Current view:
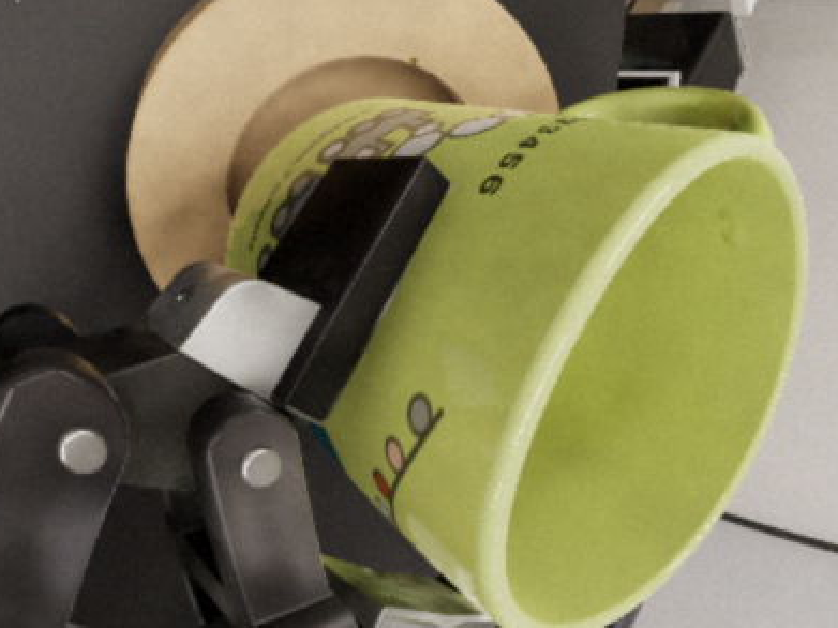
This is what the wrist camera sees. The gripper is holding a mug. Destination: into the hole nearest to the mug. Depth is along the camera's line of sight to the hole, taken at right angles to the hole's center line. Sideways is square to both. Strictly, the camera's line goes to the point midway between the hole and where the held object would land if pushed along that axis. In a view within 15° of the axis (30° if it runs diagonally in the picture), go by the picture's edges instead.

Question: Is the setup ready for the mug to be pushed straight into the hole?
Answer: Not yet. Tilt the mug's tail end 16 deg left, pivoting on its leading end. Shift the mug 6.2 mm right and 3.0 mm closer to the camera. Then slide it straight in.
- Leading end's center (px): (378, 257)
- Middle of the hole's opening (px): (363, 193)
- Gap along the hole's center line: 31.8 mm
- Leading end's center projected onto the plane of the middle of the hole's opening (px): (351, 211)
